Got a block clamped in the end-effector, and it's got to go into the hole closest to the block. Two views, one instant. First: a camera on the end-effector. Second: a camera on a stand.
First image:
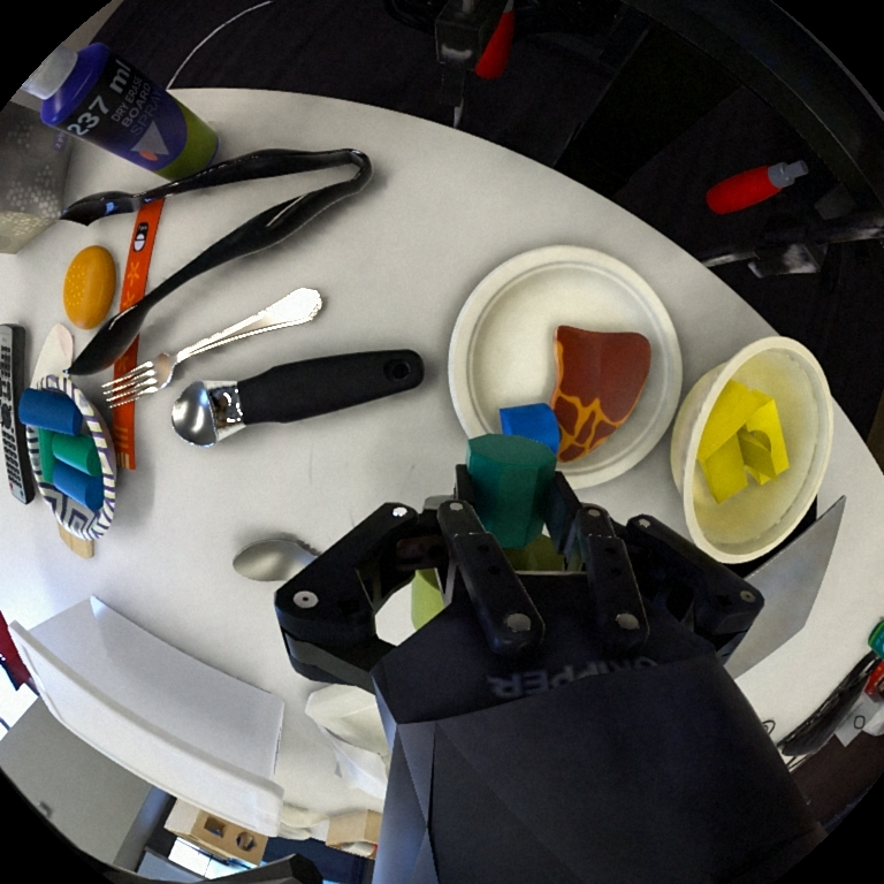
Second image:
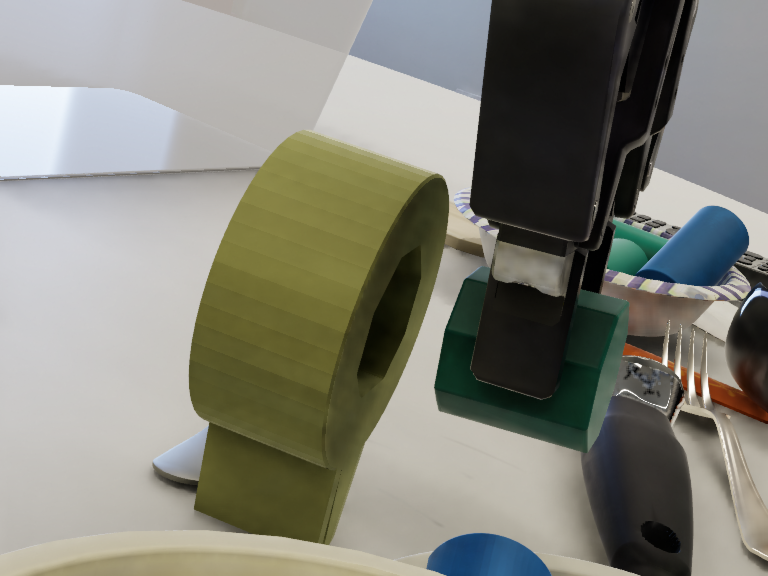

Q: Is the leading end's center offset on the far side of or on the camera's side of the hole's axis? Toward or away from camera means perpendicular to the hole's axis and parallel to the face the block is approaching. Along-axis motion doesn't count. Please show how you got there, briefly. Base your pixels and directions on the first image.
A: The first image: leading end at (499, 525), hole at (494, 555)
The second image: leading end at (457, 339), hole at (390, 323)
Let g be the gap along the axis, d the offset away from the first image's camera, and s the offset to the right in the first image
s ≈ 0.3 mm
In the first image it looks 14.6 mm out along the axis: 0.86 g + 0.52 d = 14.6
In the second image it looks -2.1 mm across the axis (down is positive): 0.99 d + 0.11 s = -2.1
Solving: g = 18.3 mm, d = -2.2 mm
=> Camera's side
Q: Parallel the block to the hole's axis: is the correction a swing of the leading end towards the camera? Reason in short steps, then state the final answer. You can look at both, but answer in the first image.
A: If it were straight, the block would be seen about 64° from end-on
It's seen about 58° from end-on
Its tail end leans 64 - 58 = 6° towards the camera, so its leading end points away from the camera
=> Yes
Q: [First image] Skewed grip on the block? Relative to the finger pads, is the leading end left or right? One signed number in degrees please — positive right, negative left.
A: 0
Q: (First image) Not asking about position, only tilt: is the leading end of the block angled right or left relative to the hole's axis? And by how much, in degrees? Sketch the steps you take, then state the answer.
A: Leading end at (499, 525)
30 mm back along its center line: (509, 468)
If it were straight, that would be at (507, 466)
The difference has a component of 1.7 px right
At about 2.23 px/mm, that's 1.7 / 2.23 = 0.8 mm
Its tail end leans asin(0.8 / 30) = 2° that way, so its leading end points left
=> Left, 2°
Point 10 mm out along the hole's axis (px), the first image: (497, 538)
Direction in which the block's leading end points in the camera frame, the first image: [-0.07, 0.93, 0.35]
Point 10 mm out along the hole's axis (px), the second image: (425, 336)
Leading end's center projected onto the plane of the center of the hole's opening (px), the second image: (392, 315)
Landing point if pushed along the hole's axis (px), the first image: (495, 558)
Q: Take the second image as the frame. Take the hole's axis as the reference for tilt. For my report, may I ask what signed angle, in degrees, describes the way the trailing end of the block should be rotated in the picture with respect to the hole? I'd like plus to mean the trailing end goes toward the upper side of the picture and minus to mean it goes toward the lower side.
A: -5°
